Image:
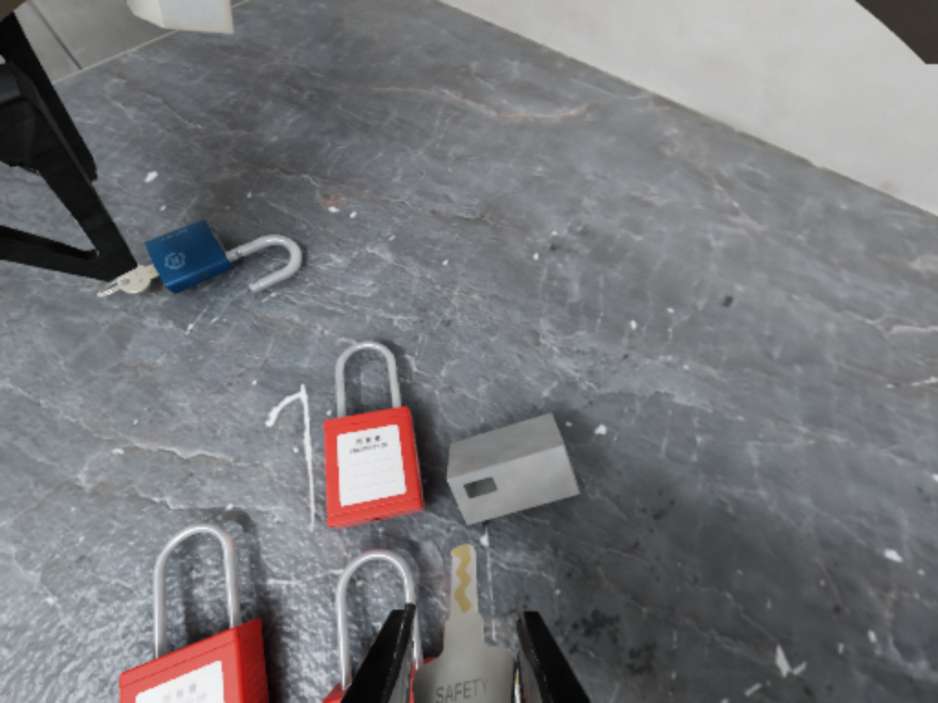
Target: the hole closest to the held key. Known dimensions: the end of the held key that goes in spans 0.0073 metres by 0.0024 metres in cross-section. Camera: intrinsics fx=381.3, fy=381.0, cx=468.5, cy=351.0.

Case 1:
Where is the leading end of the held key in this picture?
(463, 547)
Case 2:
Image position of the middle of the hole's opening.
(480, 487)
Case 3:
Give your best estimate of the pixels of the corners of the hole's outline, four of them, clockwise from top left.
(462, 484), (492, 476), (498, 490), (469, 498)
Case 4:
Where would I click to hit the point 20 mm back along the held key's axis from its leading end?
(463, 609)
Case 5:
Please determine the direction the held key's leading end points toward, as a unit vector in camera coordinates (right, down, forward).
[-0.01, -0.32, 0.95]
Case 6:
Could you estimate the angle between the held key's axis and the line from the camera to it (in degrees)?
46
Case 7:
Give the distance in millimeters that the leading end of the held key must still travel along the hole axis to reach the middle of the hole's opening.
30.9 mm
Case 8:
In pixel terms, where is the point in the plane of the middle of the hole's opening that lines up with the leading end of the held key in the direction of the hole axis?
(465, 483)
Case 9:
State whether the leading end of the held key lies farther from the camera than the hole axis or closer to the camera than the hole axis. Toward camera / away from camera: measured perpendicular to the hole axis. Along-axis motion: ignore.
closer
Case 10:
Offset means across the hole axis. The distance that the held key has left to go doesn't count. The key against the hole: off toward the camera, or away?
toward the camera
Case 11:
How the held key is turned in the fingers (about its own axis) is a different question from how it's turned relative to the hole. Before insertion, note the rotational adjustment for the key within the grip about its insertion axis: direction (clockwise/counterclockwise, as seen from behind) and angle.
Clockwise, 18°
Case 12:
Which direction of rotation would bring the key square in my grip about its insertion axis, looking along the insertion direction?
Clockwise
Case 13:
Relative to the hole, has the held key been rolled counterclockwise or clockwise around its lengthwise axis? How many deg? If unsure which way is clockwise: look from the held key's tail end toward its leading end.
2° clockwise
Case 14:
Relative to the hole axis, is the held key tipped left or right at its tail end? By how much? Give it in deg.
2° right
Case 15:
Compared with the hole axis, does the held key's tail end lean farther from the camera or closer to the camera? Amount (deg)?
0°
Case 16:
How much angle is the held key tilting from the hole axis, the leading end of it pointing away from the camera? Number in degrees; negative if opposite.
0
